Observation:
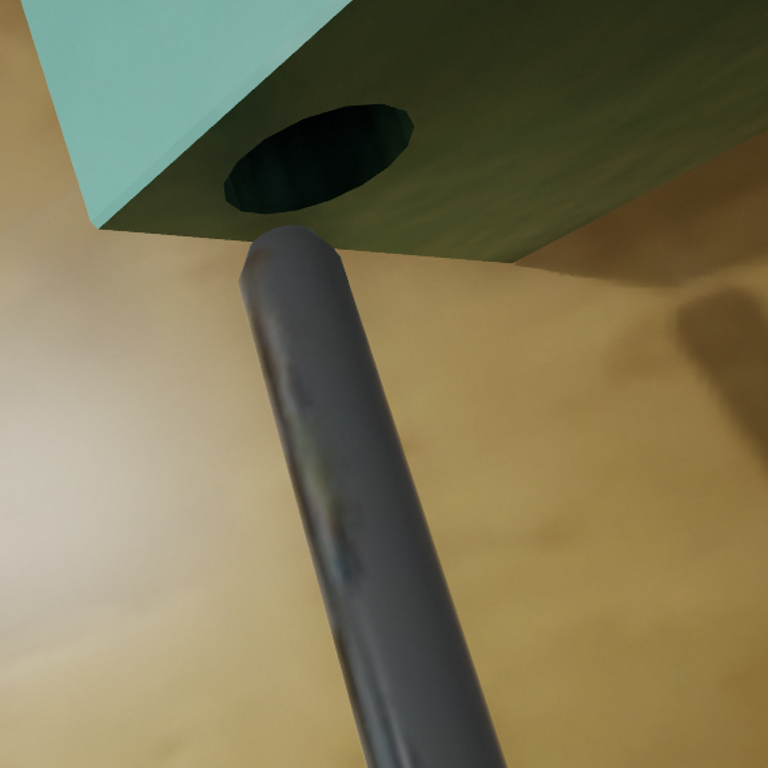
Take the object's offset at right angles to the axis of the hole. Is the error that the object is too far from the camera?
Yes
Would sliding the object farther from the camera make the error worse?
Yes
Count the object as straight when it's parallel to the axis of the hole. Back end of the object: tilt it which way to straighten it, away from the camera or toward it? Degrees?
Away from the camera, 16°
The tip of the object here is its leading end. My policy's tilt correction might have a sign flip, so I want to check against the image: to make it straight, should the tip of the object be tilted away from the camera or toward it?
The tip should be tilted toward the camera.
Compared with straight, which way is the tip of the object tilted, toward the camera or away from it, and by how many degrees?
Away from the camera, 16°
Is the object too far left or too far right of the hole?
left
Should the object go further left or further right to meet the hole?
right
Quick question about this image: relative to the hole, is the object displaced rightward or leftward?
It's displaced leftward.
